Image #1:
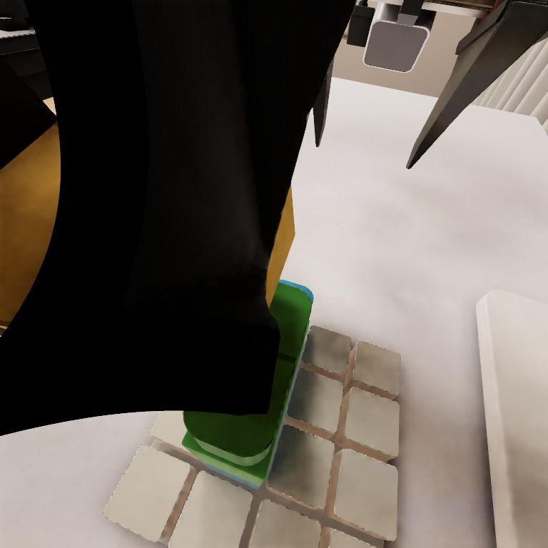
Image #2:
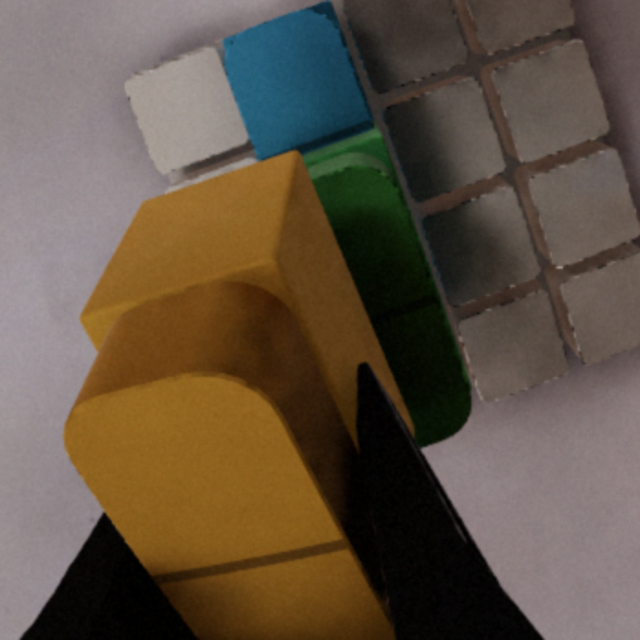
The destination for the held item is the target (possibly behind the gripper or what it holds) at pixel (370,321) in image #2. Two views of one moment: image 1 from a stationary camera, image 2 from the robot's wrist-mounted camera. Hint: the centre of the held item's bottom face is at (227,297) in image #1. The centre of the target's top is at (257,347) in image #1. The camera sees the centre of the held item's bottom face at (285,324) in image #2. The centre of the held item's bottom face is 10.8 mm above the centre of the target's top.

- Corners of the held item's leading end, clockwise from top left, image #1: (224,220), (296,233), (232,412), (141,377)
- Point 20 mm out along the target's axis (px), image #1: (258,315)
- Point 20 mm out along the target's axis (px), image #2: (374,357)
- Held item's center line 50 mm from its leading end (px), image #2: (251,524)
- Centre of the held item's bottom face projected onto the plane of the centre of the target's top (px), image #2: (288,306)
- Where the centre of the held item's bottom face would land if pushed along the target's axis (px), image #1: (229,314)

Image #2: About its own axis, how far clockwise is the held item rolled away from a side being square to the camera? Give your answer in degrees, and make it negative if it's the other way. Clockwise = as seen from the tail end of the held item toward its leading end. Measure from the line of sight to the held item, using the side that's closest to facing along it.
-30

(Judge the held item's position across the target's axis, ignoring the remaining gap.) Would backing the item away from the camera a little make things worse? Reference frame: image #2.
No

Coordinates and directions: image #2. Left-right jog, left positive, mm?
-16 mm

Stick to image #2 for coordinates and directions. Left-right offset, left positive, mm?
16 mm

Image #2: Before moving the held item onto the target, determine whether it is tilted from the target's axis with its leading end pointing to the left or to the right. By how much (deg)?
Right, 2 degrees

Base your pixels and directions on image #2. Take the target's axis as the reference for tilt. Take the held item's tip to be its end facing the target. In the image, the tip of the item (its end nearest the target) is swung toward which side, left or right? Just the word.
right

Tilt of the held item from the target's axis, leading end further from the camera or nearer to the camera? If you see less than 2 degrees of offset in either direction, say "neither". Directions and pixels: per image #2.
Nearer

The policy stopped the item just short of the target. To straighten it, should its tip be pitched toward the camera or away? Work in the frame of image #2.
Its tip should be pitched away from the camera.

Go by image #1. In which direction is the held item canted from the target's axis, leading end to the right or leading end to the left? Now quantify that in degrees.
Right, 12 degrees

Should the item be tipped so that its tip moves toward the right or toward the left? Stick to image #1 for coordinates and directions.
Its tip should move toward the left.
